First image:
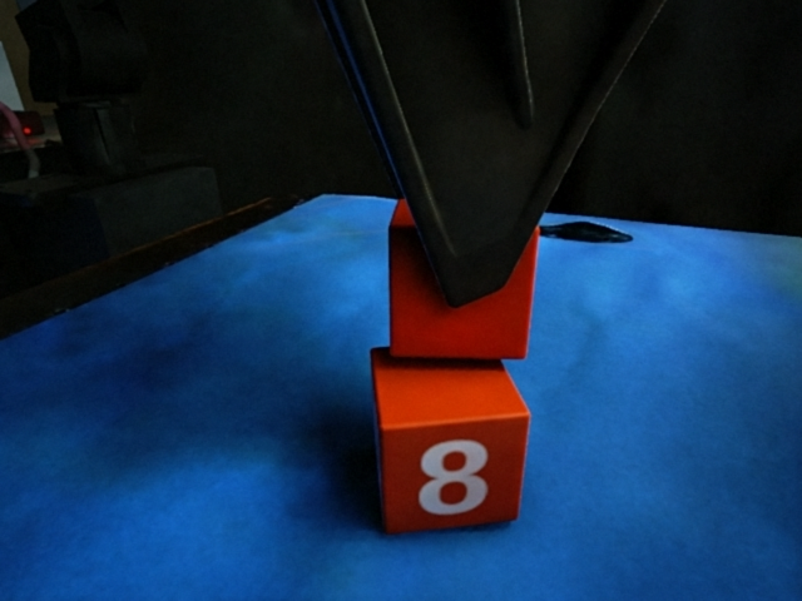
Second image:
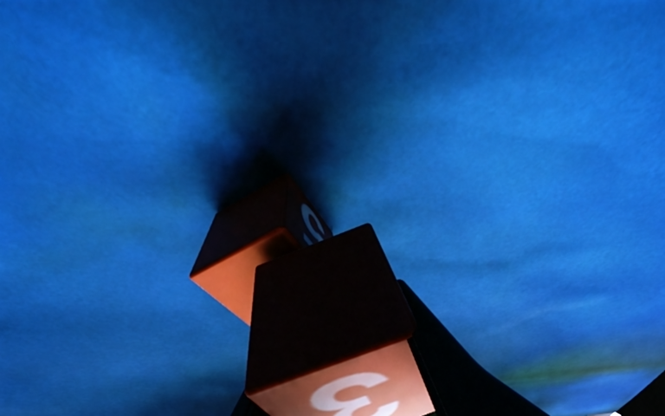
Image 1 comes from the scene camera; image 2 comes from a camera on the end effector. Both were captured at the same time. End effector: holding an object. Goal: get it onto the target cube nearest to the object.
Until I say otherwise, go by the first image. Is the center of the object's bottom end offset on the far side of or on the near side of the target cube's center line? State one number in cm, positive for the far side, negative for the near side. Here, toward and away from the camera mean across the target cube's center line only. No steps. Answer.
1.7

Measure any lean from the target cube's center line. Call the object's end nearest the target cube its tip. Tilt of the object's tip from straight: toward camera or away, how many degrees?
Toward, 4°

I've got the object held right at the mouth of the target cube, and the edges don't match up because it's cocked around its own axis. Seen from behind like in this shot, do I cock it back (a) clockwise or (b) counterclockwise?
b

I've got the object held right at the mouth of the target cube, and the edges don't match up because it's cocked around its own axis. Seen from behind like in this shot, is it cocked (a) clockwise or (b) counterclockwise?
a
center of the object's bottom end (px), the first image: (454, 330)
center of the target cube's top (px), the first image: (441, 375)
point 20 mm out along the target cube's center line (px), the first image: (443, 292)
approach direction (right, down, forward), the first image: [0.02, 0.90, 0.44]
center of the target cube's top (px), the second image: (269, 287)
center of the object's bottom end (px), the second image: (332, 282)
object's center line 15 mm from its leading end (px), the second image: (342, 331)
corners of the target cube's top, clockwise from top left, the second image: (185, 277), (282, 225), (343, 296), (258, 335)
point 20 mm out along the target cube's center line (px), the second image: (260, 359)
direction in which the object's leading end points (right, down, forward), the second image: [-0.16, -0.53, 0.83]
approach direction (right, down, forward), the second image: [-0.09, -0.54, 0.84]
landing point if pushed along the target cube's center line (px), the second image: (331, 277)
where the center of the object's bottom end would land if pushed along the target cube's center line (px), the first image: (454, 337)
